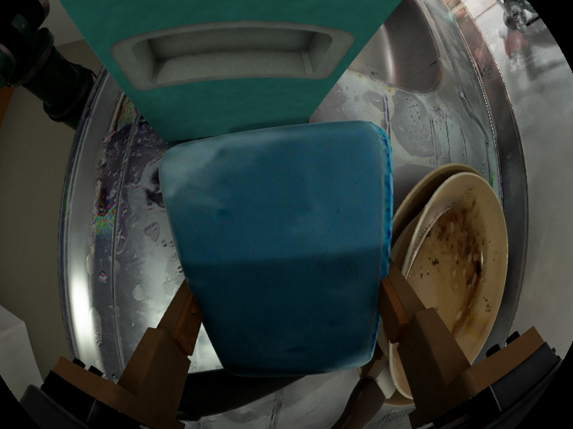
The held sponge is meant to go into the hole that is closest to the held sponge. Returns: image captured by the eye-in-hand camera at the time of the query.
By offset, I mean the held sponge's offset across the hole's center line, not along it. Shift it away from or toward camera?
Away

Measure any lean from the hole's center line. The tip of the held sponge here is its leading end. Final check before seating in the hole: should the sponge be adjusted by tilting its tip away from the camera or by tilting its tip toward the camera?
It should be adjusted by tilting its tip 17° away from the camera.

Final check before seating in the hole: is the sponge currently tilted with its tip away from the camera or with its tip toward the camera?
It is tilted with its tip 17° toward the camera.

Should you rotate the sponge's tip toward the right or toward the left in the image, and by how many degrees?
Toward the right, 2°

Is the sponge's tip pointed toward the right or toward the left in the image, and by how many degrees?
Toward the left, 2°

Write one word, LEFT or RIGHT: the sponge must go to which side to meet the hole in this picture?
LEFT
